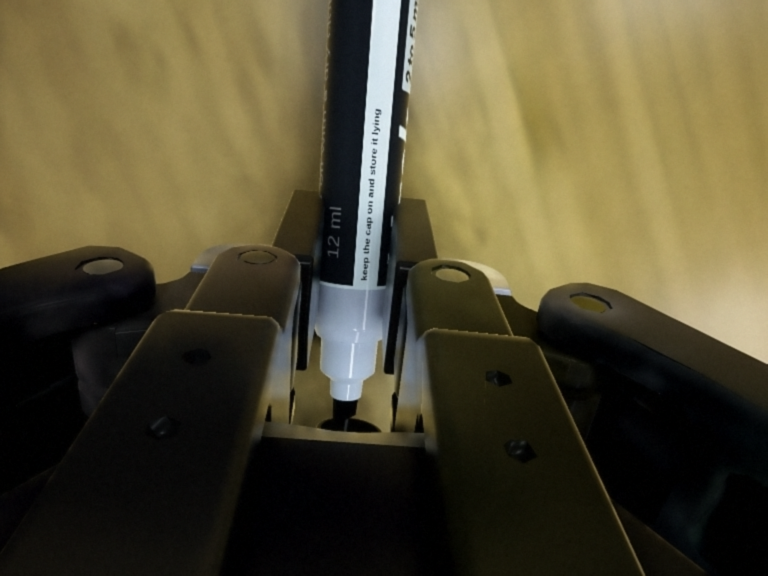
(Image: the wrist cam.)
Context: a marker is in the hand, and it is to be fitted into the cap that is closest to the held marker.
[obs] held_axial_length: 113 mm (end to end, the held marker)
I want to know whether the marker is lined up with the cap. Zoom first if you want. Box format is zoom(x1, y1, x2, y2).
zoom(270, 290, 450, 470)
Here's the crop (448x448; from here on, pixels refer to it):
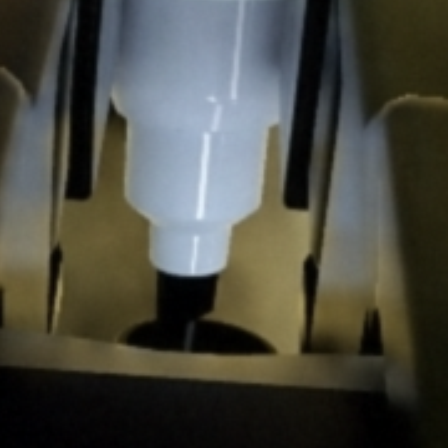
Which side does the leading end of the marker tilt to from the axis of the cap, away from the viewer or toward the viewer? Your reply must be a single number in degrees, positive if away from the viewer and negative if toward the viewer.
1
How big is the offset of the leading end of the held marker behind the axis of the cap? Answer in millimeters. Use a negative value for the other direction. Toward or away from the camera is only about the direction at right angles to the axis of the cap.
0.3
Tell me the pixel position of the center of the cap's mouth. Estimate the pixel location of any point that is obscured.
(198, 349)
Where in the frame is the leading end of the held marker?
(173, 333)
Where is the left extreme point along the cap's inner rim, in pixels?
(126, 340)
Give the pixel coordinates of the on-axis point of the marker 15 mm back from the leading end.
(184, 173)
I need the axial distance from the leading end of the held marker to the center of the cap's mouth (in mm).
1.0
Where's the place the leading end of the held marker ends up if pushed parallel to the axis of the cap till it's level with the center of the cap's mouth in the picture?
(172, 344)
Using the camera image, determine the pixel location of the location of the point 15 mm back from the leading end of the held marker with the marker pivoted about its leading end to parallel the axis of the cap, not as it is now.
(194, 173)
